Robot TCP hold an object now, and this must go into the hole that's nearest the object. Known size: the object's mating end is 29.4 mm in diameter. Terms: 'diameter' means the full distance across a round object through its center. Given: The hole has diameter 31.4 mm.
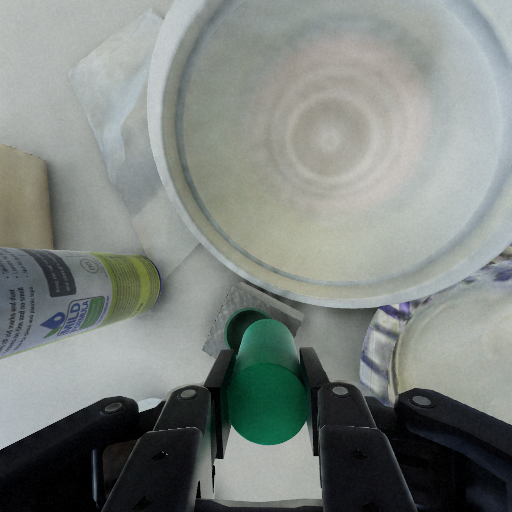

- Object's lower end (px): (267, 344)
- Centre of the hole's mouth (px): (250, 335)
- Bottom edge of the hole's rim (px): (250, 361)
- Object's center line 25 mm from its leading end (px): (267, 363)
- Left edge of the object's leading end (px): (241, 344)
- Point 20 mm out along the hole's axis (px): (242, 345)
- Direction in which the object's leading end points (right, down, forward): [0.05, -0.03, 1.00]
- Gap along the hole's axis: 11.8 mm
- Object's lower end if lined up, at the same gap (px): (245, 341)
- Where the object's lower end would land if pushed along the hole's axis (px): (271, 338)

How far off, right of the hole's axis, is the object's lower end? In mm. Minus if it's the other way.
12.7

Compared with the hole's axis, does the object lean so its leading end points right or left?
Left

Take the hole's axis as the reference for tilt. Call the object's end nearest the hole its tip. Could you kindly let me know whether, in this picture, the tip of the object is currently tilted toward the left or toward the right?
The tip is tilted toward the left.

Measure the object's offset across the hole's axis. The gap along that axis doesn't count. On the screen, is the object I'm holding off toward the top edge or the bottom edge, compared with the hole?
bottom

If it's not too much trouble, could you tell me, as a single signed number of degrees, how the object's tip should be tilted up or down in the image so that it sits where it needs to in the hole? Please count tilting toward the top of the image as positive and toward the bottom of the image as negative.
-3°
